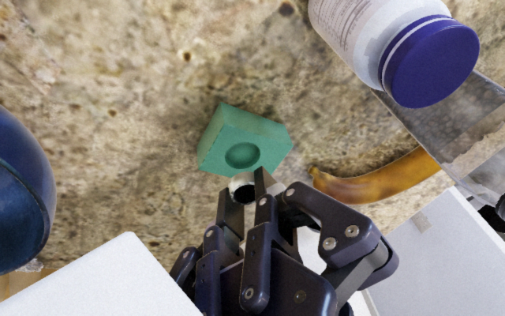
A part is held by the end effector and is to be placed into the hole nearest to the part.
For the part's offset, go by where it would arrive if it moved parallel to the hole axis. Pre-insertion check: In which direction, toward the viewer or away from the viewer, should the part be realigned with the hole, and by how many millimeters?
Away from the viewer, 7.8 mm
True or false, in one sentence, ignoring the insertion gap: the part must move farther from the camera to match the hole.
True, it must move farther from the camera.
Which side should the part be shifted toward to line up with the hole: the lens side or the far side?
the far side
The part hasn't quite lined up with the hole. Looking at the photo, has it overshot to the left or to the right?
It has overshot to the left.
